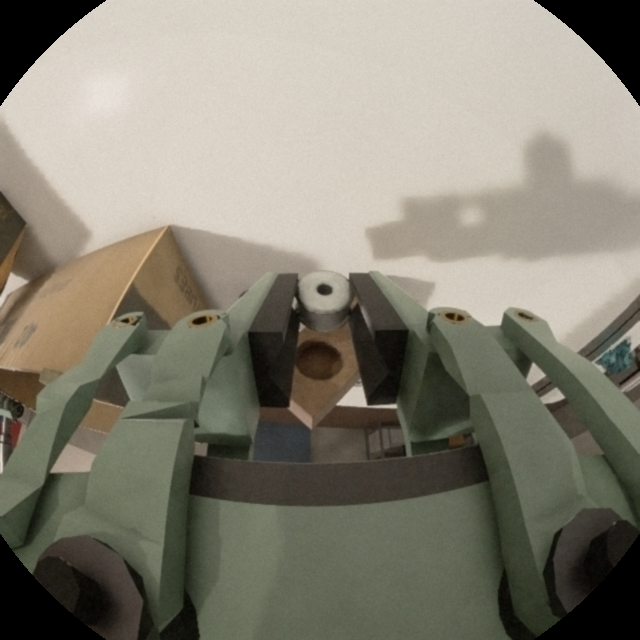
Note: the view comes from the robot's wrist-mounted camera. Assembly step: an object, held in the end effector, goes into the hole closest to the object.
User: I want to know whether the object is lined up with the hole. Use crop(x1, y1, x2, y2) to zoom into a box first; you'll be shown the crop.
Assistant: crop(260, 280, 400, 420)
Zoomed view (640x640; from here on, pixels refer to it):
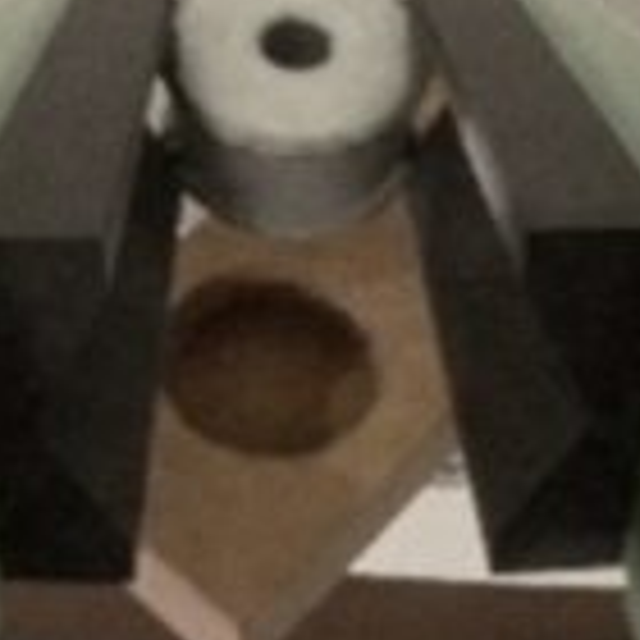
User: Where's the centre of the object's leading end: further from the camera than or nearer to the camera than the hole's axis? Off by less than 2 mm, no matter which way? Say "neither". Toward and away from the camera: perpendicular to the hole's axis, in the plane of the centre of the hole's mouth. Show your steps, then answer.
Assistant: Leading end at (289, 137), hole at (271, 355)
Gap along the axis ≈ 31.6 mm
Pushed straight in, it lands at (276, 333)
Its miss has a component of 22.9 px further from the camera
Scale that way ≈ 8.03 px/mm
Offset = 22.9 / 8.03 = 2.9 mm
Answer: further
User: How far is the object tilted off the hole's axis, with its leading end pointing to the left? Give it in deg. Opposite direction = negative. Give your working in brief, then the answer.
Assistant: Leading end at (289, 137)
10 mm back along its center line: (294, 57)
If it were straight, that would be at (294, 54)
The difference has a component of 0.3 px to the right
At about 12.56 px/mm, that's 0.3 / 12.56 = 0.0 mm
Its rear end leans asin(0.0 / 10) = 0° that way
Answer: 0
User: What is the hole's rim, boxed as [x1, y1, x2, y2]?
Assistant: [156, 262, 384, 458]
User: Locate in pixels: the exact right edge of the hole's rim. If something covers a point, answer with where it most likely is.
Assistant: (385, 362)
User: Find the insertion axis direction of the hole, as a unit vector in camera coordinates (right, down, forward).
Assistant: [-0.03, 0.63, 0.78]
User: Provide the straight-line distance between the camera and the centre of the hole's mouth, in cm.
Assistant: 12.8 cm
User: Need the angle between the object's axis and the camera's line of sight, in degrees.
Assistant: 40°
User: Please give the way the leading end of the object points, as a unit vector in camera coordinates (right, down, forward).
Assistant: [-0.03, 0.61, 0.79]
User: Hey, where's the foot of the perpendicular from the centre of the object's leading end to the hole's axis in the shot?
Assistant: (282, 162)
